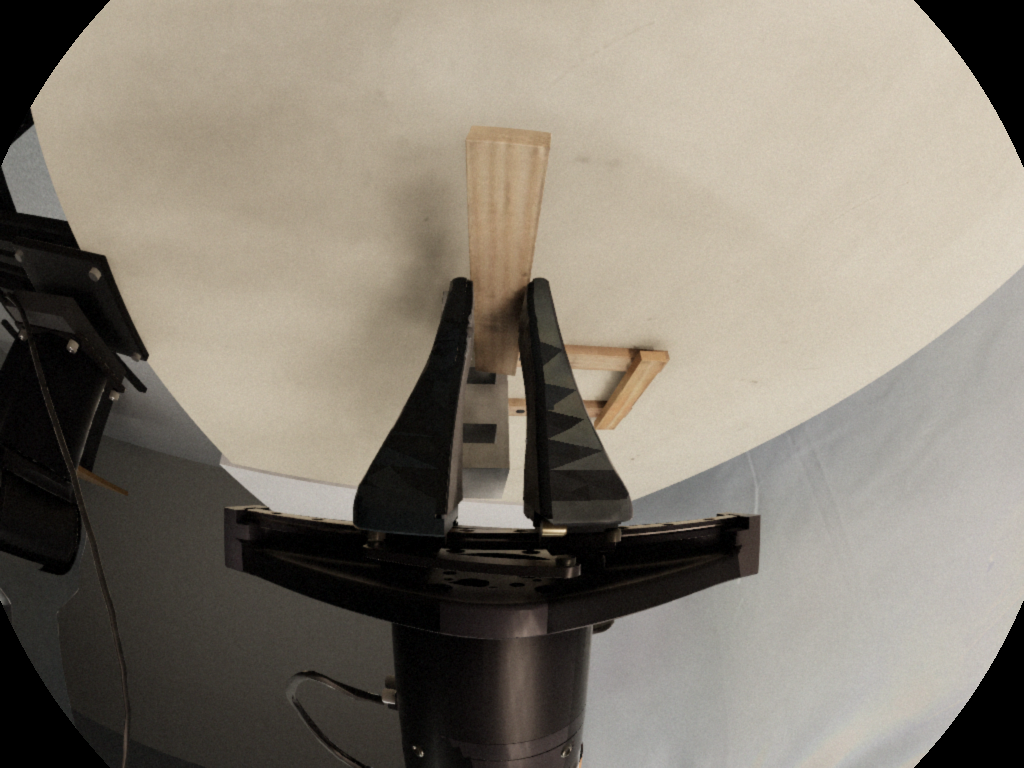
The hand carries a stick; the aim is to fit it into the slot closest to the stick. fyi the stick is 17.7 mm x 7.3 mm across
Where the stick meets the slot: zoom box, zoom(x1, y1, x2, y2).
zoom(420, 260, 570, 410)
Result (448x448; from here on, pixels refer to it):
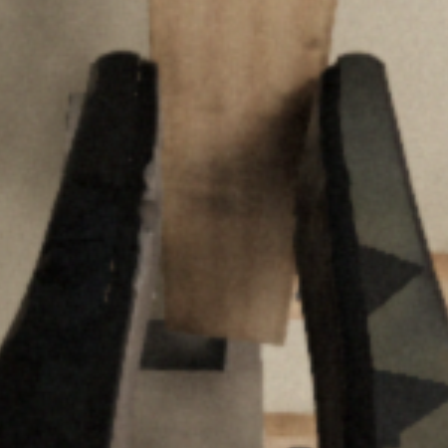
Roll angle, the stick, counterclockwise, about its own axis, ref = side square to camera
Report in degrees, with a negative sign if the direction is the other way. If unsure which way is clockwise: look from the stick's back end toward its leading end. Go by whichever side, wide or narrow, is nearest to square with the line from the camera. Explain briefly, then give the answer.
Across its leading end, its midline runs from (168, 310) to (287, 325)
Square to the camera, that would run from (168, 315) to (287, 321)
So it's rolled about 5° clockwise
=> -5
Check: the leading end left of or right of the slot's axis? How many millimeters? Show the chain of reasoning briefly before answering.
Leading end at (228, 318), slot at (164, 344)
Gap along the axis ≈ 3.4 mm
Pushed straight in, it lands at (226, 330)
Its miss has a component of 61.2 px right
Scale that way ≈ 6.71 px/mm
Offset = 61.2 / 6.71 = 9.1 mm
=> Right, 9.1 mm
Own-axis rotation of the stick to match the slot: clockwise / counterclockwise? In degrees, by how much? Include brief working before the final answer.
Across its leading end, its midline runs from (168, 310) to (287, 325)
Matched to the slot, that would run from (168, 317) to (287, 318)
So it's rolled about 8° clockwise
=> Counterclockwise, 8°
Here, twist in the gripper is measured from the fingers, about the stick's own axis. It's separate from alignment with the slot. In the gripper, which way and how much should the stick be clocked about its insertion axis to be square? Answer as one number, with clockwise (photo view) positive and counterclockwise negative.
-6°
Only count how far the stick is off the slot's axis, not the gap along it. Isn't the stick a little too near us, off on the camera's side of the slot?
No
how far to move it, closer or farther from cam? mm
closer, 3.1 mm
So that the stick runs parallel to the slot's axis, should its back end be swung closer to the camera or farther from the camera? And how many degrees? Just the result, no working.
Farther, 6°
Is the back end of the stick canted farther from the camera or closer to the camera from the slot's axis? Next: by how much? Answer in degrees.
Closer, 6°
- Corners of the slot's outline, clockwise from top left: (102, 318), (229, 321), (229, 371), (99, 368)
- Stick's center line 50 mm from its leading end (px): (239, 112)
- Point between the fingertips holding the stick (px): (237, 102)
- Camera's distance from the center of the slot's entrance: 17.0 cm
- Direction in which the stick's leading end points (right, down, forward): [-0.06, 0.41, 0.91]
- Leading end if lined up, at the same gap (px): (165, 332)
